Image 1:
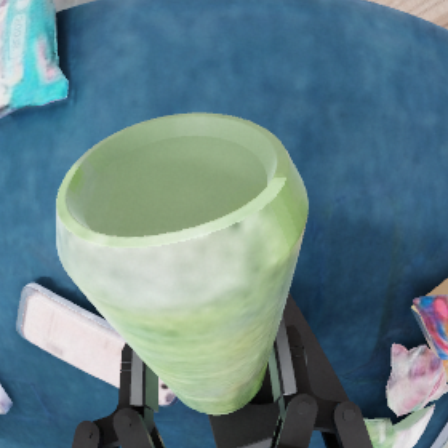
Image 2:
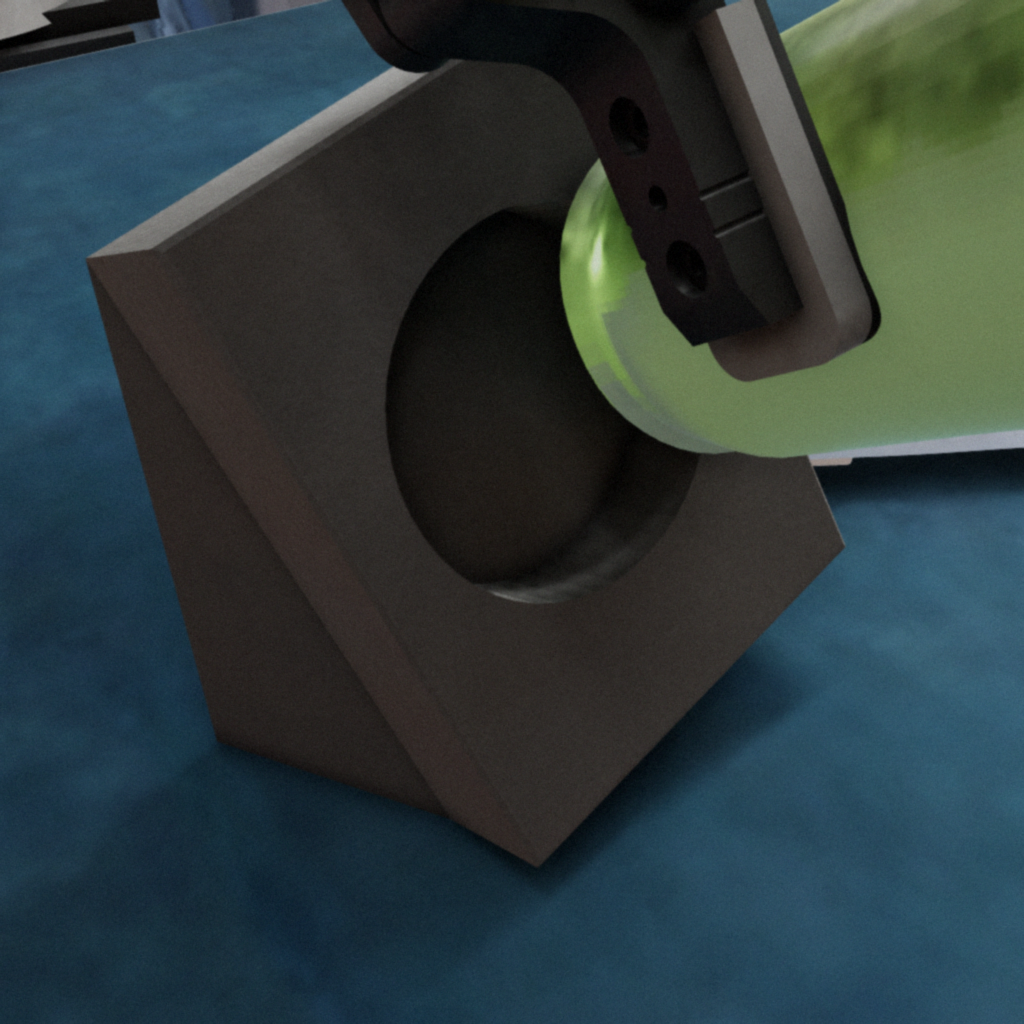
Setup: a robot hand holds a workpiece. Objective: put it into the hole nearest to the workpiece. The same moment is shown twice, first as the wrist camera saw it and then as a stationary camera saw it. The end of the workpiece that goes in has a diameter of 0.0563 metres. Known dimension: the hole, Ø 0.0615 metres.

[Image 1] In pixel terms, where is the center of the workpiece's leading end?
(218, 373)

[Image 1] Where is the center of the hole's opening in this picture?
(260, 361)

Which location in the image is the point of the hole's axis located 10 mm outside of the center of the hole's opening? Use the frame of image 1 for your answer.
(260, 353)

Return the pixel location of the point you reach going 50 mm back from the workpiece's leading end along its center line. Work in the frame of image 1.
(211, 344)

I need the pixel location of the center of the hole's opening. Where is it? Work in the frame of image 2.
(560, 405)

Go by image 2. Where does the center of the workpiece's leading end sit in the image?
(704, 286)

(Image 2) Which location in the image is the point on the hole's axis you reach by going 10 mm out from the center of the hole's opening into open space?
(602, 408)

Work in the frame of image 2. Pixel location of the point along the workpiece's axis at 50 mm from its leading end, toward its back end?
(946, 210)

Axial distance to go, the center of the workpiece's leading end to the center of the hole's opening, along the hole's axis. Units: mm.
7.1 mm

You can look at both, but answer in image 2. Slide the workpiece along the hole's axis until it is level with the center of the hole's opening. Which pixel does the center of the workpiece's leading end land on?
(673, 287)

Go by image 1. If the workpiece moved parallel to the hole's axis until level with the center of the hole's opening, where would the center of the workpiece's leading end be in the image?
(219, 378)

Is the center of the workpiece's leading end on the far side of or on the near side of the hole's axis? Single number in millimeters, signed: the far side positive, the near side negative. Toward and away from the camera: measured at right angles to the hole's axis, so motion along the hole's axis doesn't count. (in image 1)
-7.1

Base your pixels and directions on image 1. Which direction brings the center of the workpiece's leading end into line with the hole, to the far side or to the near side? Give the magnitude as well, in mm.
far side, 7.1 mm

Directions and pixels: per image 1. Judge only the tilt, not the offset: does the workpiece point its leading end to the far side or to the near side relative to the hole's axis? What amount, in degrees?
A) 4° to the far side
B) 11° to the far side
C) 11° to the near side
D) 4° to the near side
B

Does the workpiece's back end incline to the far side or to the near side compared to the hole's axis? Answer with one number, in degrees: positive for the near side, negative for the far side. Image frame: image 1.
11

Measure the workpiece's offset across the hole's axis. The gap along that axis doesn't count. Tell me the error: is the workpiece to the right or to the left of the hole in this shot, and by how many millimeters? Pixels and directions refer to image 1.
To the left, 28.3 millimeters

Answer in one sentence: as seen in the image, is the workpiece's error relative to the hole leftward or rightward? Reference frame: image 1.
Its error is leftward.

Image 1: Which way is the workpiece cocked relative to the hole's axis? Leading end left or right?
left

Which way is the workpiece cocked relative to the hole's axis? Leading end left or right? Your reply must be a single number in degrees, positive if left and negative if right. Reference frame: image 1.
3

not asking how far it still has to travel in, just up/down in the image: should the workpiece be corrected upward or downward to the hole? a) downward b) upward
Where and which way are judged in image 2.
a
